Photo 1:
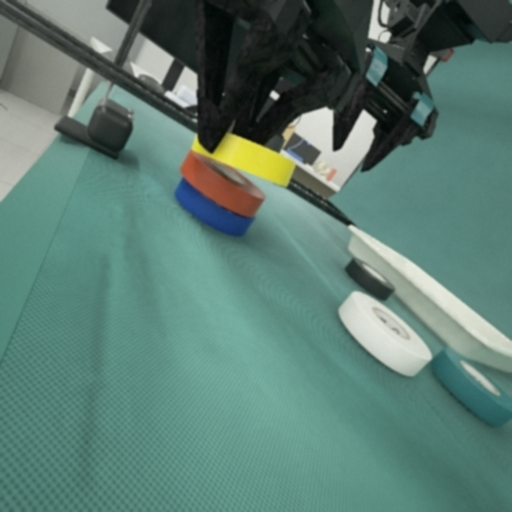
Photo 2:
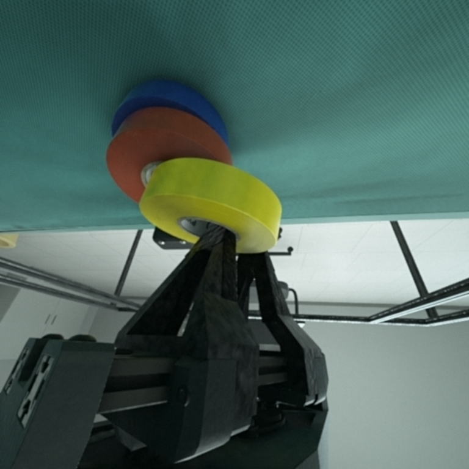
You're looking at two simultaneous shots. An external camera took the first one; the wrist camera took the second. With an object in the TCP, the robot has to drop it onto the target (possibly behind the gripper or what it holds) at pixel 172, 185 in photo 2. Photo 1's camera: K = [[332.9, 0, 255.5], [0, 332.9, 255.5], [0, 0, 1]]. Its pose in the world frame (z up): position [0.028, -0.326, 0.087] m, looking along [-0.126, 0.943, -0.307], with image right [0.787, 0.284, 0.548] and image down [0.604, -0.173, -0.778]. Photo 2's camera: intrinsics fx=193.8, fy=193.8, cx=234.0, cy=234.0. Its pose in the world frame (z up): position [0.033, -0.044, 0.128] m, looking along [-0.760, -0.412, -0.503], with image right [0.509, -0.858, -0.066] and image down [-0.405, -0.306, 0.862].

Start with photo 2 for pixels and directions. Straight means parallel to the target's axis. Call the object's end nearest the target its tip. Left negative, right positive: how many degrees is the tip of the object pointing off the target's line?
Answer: 5°
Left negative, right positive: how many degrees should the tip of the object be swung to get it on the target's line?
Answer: -5°
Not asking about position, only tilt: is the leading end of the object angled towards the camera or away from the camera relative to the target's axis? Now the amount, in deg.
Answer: Towards, 13°
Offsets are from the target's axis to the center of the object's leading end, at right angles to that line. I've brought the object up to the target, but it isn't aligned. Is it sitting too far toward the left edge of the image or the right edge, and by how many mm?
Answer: The right edge, 28.4 mm
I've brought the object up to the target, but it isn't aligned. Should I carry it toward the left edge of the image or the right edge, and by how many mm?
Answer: The left edge, 28.4 mm
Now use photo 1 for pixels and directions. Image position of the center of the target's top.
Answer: x=229, y=173
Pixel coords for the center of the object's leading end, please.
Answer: x=239, y=169
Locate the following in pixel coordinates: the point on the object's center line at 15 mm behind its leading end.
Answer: x=246, y=149
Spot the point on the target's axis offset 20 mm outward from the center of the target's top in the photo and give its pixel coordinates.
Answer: x=242, y=152
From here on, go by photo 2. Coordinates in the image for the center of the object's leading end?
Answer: x=217, y=203
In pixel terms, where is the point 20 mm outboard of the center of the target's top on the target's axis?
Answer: x=164, y=211
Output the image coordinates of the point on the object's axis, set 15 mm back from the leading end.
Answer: x=210, y=225
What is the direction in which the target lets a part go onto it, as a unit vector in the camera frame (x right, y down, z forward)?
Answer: [0.07, -0.86, 0.50]
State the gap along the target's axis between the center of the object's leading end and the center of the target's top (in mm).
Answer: 11.4 mm
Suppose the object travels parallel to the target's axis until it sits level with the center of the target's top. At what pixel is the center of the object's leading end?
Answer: x=219, y=189
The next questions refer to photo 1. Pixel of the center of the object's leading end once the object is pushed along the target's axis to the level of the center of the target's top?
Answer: x=232, y=181
